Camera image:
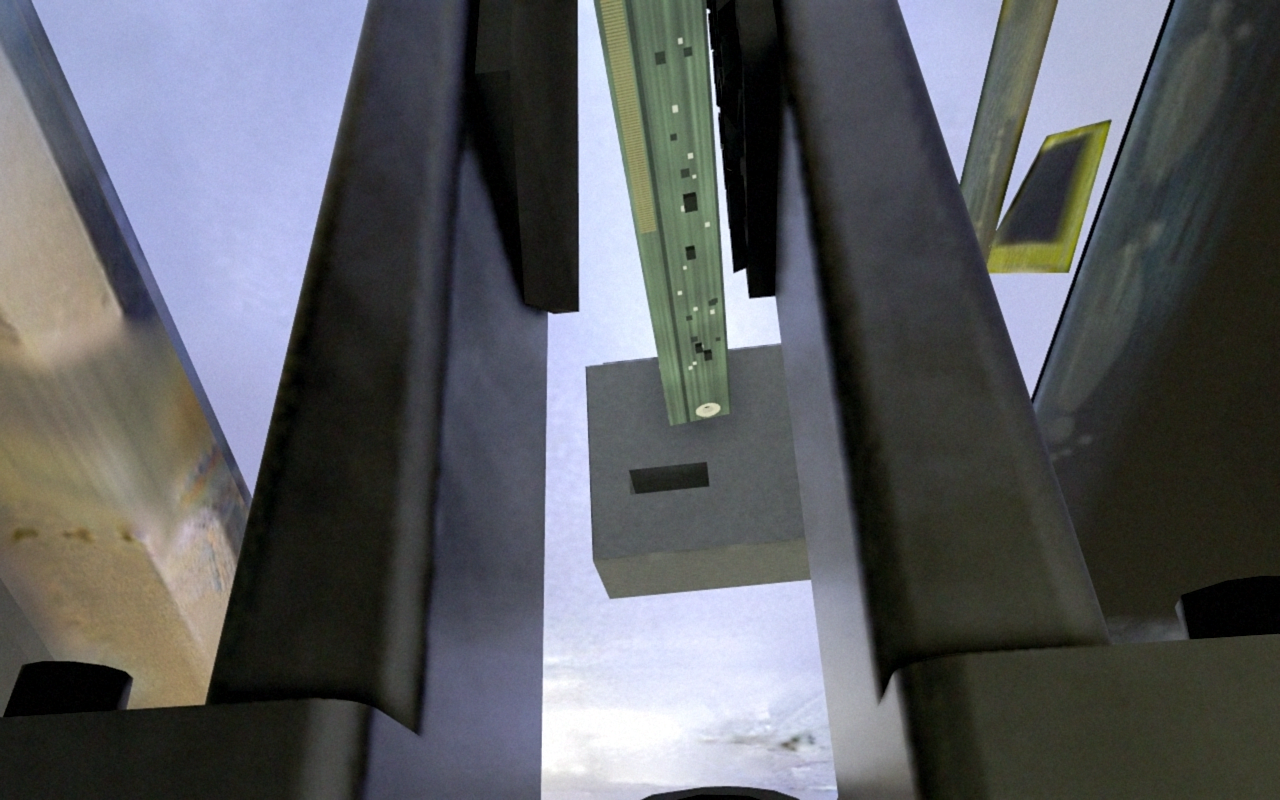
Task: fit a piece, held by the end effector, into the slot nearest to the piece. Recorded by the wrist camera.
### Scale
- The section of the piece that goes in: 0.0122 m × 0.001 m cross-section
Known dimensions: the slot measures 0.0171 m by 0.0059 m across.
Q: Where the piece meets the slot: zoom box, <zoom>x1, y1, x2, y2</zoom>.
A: <zoom>570, 290, 820, 540</zoom>
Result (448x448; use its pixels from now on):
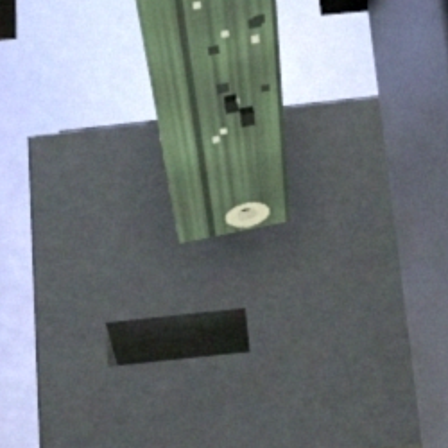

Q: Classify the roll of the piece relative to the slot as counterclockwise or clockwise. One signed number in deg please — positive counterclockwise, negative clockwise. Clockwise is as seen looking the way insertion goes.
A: 6

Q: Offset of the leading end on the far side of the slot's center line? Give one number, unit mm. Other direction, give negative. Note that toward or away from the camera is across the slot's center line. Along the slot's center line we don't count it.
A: 0.3

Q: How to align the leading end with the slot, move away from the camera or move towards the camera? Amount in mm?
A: 0.3 mm towards

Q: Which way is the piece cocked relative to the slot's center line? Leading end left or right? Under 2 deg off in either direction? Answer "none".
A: none

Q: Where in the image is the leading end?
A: (233,228)

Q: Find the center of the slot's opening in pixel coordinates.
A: (176,337)

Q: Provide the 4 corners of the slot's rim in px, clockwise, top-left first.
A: (104,322), (245,307), (250,352), (107,366)

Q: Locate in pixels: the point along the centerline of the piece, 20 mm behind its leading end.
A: (222,131)

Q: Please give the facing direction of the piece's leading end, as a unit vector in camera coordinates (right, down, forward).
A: [0.11, 0.49, 0.86]

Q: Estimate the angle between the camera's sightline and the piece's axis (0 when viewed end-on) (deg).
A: 29

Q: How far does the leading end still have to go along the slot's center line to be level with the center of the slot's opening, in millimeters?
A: 23.6 mm

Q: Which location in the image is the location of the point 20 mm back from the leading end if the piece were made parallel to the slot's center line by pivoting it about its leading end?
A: (221,130)

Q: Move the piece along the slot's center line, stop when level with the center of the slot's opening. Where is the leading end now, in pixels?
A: (246,323)
